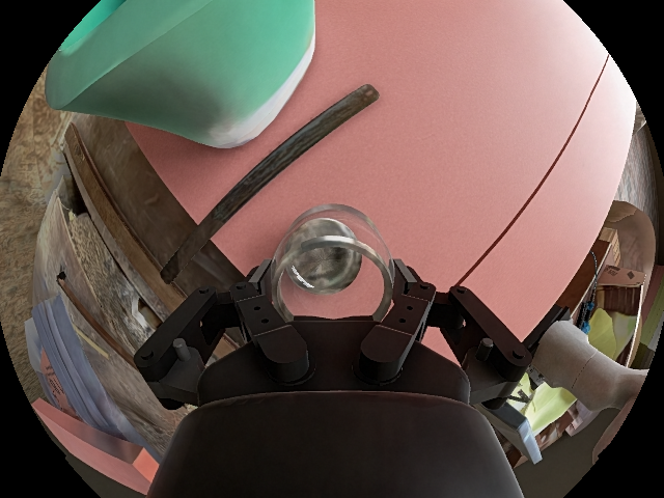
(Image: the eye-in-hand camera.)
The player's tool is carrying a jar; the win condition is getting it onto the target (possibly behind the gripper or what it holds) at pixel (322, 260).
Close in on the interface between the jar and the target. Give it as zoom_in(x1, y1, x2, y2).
zoom_in(250, 180, 420, 350)
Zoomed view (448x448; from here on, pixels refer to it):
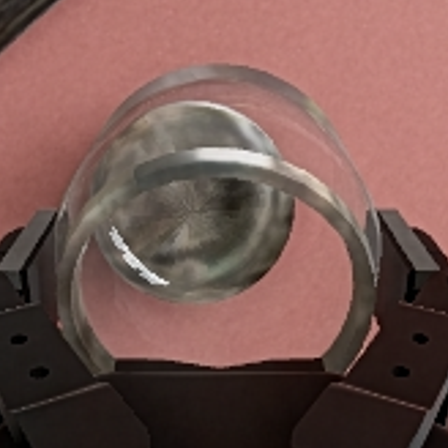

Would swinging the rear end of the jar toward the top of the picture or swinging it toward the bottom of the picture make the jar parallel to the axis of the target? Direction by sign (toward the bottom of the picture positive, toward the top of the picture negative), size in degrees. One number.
-11

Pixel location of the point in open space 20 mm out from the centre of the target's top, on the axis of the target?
(189, 228)

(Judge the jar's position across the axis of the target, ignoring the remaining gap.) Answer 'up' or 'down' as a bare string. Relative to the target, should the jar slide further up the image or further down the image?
down

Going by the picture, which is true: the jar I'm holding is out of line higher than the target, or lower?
higher

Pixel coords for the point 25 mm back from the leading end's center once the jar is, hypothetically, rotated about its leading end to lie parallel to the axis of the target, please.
(221, 210)

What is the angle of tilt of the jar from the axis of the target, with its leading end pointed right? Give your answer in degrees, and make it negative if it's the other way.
2

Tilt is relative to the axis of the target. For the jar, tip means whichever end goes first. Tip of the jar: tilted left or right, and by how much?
Right by 2°

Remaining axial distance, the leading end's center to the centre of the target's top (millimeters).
Can't tell exactly when looking along the axis: about 7 to 28 mm. A side view would help.

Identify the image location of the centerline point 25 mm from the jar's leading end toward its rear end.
(217, 228)

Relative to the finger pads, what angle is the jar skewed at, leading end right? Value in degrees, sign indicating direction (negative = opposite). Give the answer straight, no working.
1

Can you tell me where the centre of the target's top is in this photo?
(190, 212)

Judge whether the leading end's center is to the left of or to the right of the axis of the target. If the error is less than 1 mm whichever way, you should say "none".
Right

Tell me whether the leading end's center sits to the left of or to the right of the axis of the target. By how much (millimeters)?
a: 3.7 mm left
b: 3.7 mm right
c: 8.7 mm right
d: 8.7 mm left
c

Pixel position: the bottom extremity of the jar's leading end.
(218, 292)

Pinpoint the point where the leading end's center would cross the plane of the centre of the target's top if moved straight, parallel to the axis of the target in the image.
(217, 176)
